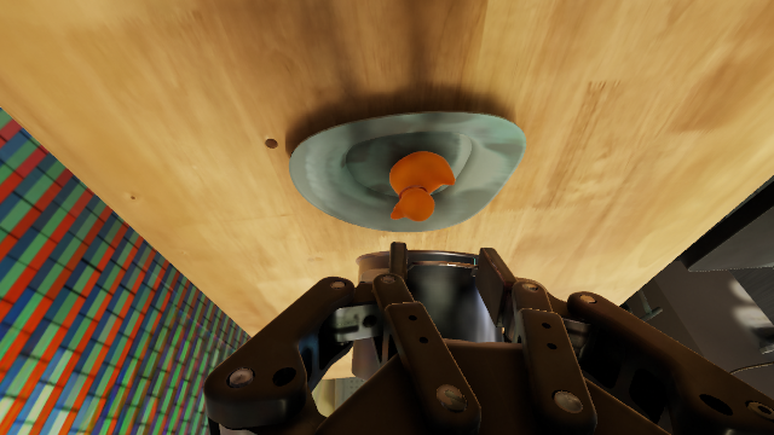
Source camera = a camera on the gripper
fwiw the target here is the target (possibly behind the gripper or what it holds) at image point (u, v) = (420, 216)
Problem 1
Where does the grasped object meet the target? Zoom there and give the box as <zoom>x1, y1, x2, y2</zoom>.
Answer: <zoom>290, 160, 520, 390</zoom>
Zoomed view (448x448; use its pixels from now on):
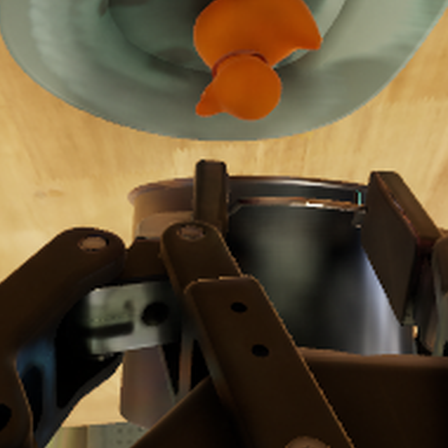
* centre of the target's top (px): (253, 111)
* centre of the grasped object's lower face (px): (268, 202)
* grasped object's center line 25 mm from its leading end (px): (267, 278)
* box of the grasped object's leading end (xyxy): [127, 173, 417, 222]
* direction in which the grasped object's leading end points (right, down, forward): [0.05, -0.95, 0.30]
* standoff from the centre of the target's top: 33.4 mm
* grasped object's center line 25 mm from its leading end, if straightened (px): (280, 270)
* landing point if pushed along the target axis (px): (255, 125)
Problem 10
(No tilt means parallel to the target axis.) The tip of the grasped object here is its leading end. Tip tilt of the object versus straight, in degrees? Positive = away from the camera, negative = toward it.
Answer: -20°
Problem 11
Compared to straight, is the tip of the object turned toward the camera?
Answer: Yes
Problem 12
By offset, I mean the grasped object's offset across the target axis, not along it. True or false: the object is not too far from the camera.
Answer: False
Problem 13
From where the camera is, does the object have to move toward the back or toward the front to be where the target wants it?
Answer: front
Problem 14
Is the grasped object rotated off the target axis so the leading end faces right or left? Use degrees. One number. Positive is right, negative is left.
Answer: 11
